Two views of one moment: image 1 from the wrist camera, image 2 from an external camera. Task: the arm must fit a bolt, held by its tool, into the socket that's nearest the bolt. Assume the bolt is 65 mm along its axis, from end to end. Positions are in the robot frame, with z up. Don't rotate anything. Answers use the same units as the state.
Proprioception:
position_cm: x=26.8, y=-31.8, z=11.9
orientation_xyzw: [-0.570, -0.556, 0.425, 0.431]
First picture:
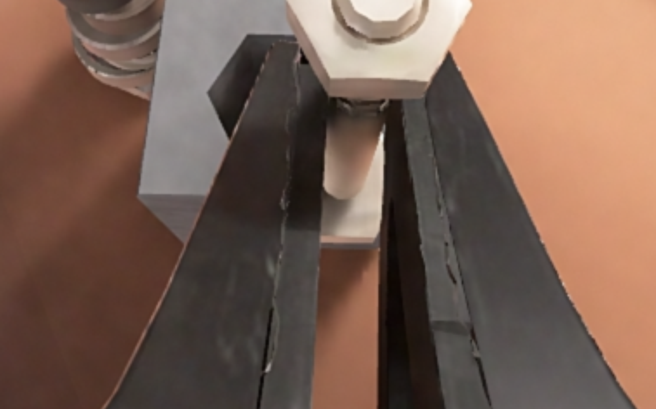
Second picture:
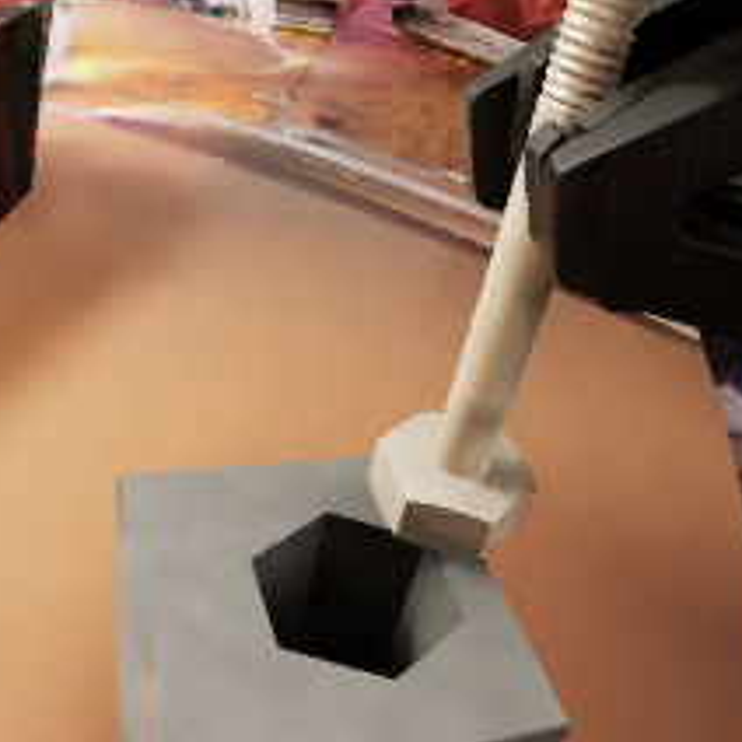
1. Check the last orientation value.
[-0.570, -0.556, 0.425, 0.431]

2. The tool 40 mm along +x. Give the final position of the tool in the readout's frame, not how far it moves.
x=30.8, y=-31.8, z=11.9
